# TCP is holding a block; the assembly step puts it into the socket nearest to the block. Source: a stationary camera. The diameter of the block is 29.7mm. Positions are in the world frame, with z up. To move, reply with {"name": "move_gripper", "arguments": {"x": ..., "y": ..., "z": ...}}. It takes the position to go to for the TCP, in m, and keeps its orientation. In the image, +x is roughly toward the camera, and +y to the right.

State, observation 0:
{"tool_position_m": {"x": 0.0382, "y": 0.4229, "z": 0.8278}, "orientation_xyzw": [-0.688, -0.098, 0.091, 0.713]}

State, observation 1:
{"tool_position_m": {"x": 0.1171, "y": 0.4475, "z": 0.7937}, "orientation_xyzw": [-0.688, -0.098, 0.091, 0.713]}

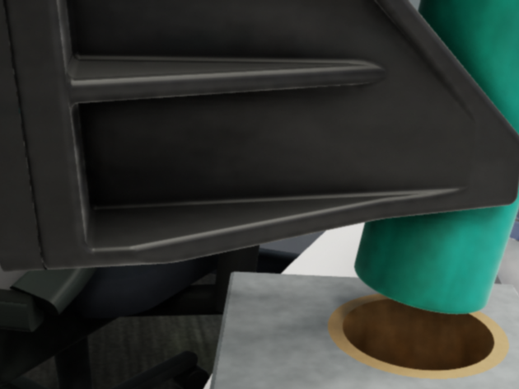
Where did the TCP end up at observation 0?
{"x": 0.0382, "y": 0.4229, "z": 0.8278}
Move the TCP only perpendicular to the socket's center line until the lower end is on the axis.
{"name": "move_gripper", "arguments": {"x": 0.1207, "y": 0.4479, "z": 0.7937}}
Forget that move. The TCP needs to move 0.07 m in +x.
{"name": "move_gripper", "arguments": {"x": 0.1871, "y": 0.4475, "z": 0.7937}}
